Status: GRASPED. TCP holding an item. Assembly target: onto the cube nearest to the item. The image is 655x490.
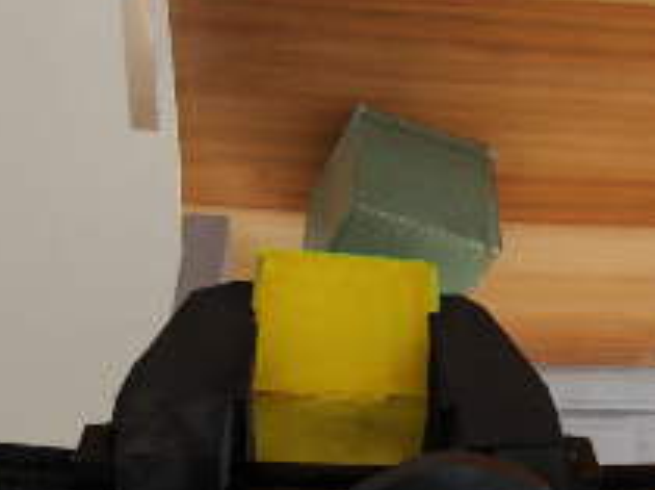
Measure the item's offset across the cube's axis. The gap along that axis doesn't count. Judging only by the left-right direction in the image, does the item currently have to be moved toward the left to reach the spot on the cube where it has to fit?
No

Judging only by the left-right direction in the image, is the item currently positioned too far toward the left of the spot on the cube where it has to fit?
Yes

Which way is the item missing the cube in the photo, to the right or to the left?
It's missing it to the left.

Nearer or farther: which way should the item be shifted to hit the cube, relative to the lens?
Farther

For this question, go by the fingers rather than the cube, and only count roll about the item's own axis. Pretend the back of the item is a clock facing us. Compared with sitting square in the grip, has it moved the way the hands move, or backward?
It has moved the way the hands move, 5°.

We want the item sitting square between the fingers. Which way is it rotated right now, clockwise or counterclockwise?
Right now it's rotated clockwise, by 5°.

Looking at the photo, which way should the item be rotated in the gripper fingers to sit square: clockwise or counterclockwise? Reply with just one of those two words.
counterclockwise

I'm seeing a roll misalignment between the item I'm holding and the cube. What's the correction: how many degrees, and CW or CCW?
16° CW

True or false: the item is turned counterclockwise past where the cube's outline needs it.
True
